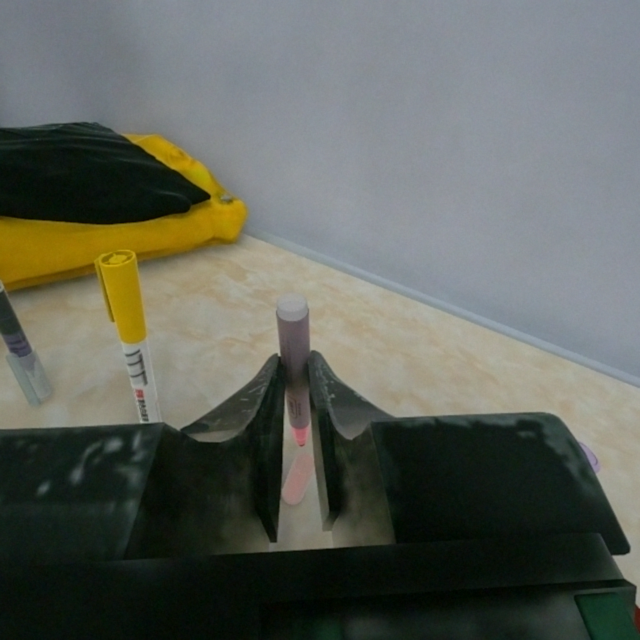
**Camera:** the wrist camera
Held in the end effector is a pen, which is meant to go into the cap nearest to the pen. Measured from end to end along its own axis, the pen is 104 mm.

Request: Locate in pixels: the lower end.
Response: (301, 445)

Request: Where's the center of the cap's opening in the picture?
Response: (304, 463)

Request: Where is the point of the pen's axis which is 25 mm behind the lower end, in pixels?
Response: (299, 421)

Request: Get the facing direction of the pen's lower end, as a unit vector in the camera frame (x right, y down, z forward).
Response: [0.00, 0.74, 0.67]

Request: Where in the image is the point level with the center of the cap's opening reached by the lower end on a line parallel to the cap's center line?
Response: (300, 446)

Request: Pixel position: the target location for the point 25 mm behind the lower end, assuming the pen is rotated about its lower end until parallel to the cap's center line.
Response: (310, 421)

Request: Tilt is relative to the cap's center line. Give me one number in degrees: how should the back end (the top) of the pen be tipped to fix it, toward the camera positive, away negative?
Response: -5°

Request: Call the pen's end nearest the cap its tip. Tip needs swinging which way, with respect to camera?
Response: Toward the camera.

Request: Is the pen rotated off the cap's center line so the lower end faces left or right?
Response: Right

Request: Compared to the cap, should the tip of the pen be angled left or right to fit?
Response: Left.

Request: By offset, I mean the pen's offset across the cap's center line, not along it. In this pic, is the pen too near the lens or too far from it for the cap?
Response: Too far
